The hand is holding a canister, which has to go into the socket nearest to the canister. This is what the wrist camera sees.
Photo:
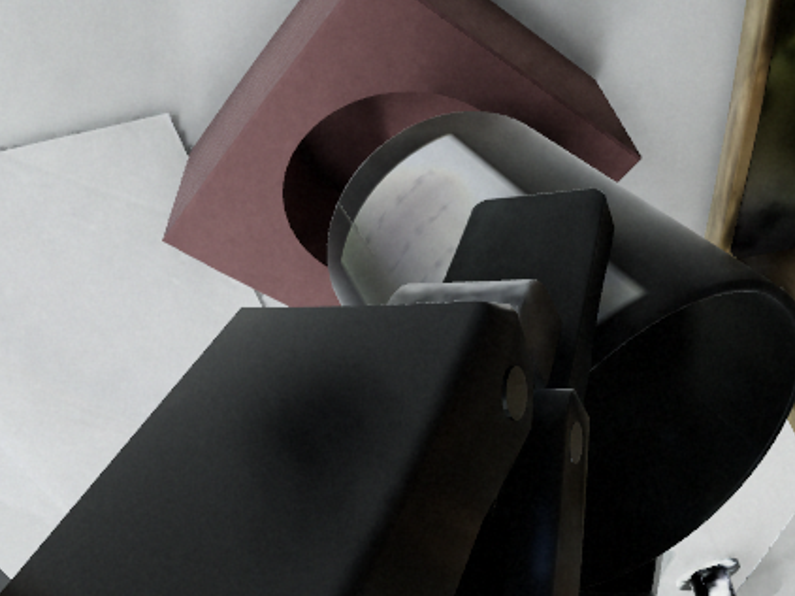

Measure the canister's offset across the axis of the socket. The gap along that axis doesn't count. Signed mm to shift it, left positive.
10.4 mm

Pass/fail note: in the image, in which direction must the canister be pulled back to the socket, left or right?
Left

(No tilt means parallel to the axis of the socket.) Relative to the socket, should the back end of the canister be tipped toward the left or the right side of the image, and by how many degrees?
Toward the left side, 18 degrees

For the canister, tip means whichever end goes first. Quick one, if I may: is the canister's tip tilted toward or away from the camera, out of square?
Away

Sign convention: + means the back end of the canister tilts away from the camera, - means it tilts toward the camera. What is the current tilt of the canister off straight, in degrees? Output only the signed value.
-9

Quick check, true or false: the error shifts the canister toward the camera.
True

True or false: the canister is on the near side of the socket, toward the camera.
True

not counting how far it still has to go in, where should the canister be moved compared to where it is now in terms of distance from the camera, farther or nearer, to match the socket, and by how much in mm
farther, 4.3 mm
